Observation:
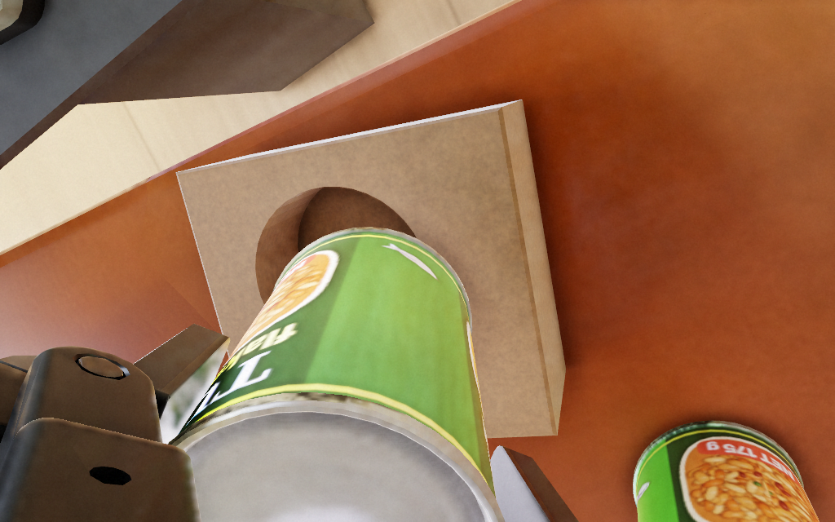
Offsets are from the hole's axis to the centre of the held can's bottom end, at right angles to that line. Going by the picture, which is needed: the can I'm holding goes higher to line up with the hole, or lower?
higher
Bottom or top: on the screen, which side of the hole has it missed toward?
bottom
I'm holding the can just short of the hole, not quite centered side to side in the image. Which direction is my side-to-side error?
Rightward.
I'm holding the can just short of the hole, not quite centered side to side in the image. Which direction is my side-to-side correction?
Leftward.
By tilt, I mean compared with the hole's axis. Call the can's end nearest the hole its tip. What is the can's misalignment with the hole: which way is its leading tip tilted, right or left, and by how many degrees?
Left, 15 degrees
